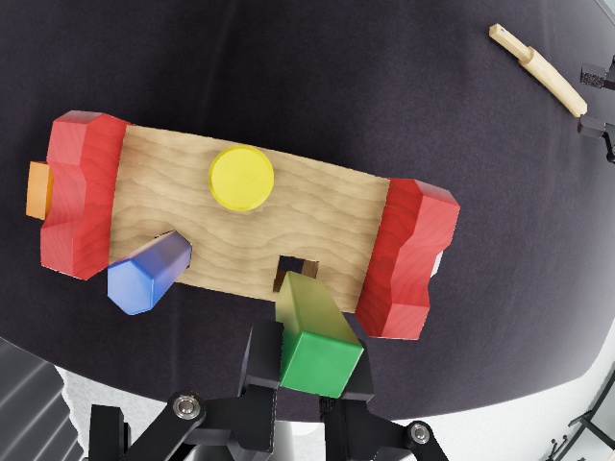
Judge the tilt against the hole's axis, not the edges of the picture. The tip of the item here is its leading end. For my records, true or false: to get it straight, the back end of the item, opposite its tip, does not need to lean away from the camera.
False

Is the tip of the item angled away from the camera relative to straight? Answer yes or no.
yes

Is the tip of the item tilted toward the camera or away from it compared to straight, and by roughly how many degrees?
Away from the camera, 5°

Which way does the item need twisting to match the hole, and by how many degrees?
Counterclockwise, 8°

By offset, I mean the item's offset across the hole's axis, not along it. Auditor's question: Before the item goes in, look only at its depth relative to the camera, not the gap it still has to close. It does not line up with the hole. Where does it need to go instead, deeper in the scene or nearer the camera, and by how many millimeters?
Nearer the camera, 4.9 mm

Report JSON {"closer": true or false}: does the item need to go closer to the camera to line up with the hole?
{"closer": true}

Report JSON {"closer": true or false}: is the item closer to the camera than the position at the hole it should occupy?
{"closer": false}

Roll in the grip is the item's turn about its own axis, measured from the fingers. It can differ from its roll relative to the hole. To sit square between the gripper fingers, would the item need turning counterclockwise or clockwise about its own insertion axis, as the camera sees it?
Counterclockwise

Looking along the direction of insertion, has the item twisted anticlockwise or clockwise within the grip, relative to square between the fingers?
clockwise
